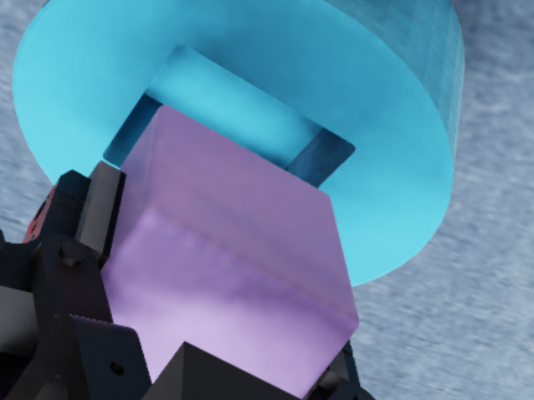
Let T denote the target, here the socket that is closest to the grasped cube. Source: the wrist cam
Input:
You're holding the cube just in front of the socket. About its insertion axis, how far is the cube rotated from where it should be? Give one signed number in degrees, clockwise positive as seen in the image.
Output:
+2°
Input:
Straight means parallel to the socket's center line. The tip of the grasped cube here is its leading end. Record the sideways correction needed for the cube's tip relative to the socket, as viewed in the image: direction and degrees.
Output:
Right, 10°
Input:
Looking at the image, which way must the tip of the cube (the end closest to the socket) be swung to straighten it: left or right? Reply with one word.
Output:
right
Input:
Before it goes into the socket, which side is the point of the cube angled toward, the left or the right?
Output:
It's angled toward the left.
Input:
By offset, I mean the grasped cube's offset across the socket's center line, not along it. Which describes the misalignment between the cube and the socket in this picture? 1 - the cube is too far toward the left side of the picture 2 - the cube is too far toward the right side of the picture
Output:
2
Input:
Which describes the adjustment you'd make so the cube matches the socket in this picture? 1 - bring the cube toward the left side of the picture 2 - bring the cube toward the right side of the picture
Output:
1
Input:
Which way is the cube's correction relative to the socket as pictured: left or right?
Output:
Left
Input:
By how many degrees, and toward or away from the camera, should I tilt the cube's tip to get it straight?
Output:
24 degrees, toward the camera.
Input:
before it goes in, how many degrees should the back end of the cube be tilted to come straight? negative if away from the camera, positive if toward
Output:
-24°
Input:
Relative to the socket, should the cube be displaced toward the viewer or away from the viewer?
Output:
Away from the viewer
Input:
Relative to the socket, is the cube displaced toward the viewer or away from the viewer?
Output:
Toward the viewer
